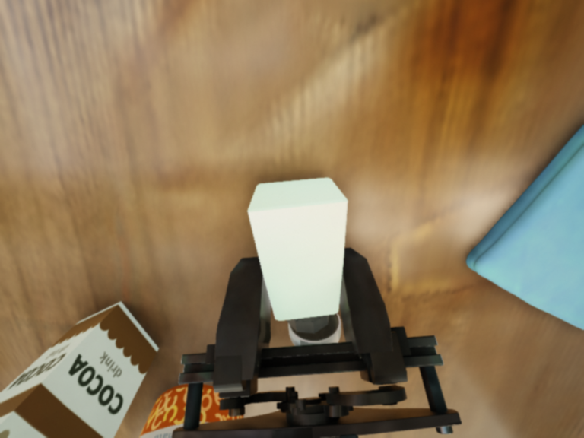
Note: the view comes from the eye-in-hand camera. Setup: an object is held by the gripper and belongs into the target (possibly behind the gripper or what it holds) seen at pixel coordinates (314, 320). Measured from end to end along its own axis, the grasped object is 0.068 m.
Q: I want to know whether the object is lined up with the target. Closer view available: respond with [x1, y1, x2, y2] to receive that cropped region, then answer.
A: [250, 170, 460, 380]
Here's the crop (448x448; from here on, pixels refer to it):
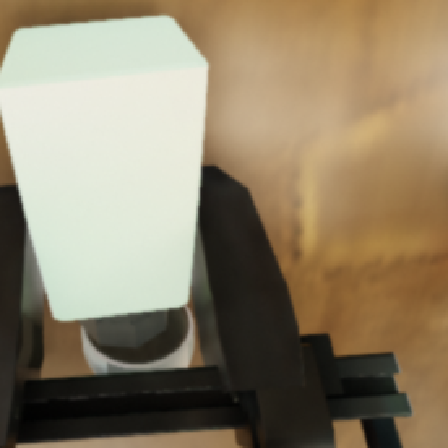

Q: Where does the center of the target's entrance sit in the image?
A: (136, 320)

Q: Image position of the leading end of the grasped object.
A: (123, 312)

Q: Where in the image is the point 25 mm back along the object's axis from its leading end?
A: (116, 226)

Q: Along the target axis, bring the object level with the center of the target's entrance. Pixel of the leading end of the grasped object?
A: (124, 322)

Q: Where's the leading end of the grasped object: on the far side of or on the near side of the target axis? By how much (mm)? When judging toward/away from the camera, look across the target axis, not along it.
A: near side, 0.4 mm

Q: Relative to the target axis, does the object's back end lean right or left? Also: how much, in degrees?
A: 0 degrees
